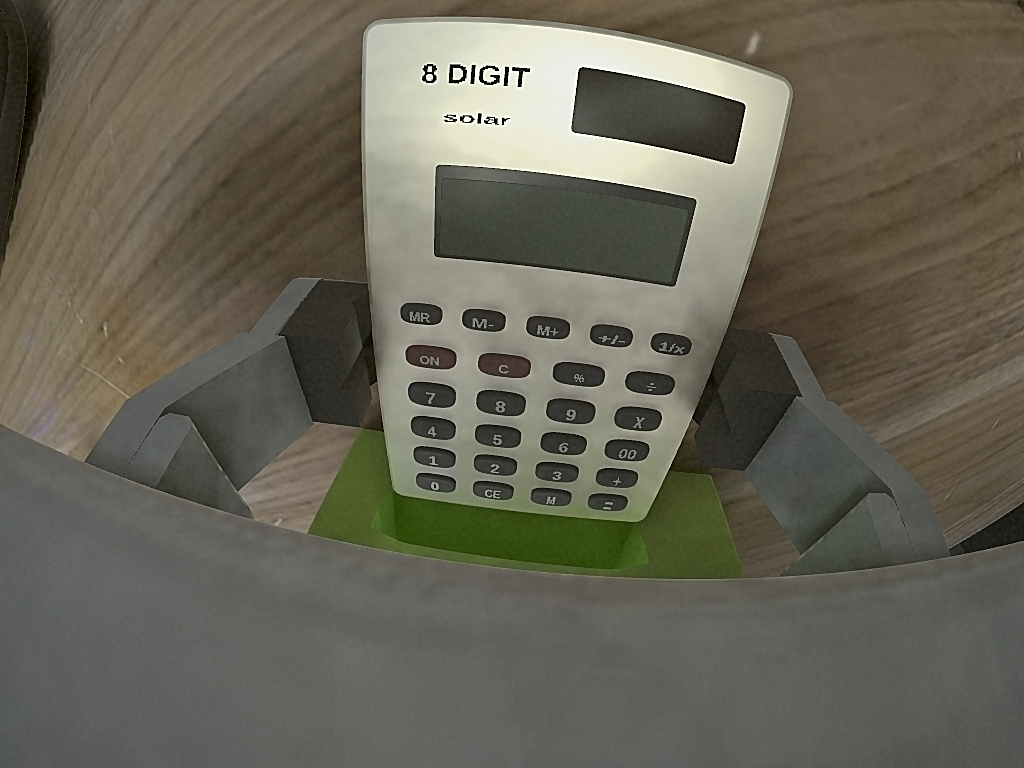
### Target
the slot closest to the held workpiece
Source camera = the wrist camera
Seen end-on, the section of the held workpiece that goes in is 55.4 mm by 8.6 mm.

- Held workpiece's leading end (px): [517, 503]
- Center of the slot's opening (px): [512, 533]
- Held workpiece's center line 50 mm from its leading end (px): [556, 290]
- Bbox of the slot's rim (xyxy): [371, 490, 647, 569]
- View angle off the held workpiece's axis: 37.9 deg
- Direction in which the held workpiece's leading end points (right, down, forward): [-0.11, 0.79, 0.60]
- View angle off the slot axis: 38.7 deg
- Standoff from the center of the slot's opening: 5 mm
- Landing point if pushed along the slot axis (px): [514, 518]

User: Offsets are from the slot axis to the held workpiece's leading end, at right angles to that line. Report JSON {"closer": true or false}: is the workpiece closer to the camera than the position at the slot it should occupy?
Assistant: {"closer": false}

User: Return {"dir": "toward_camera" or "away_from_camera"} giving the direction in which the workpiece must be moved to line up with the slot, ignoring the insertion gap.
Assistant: {"dir": "toward_camera"}

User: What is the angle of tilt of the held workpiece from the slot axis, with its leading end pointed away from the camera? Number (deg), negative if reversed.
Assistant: +4.7

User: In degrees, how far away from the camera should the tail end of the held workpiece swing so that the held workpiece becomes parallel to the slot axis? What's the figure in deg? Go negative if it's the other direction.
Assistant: +4.7
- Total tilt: 4.7 deg
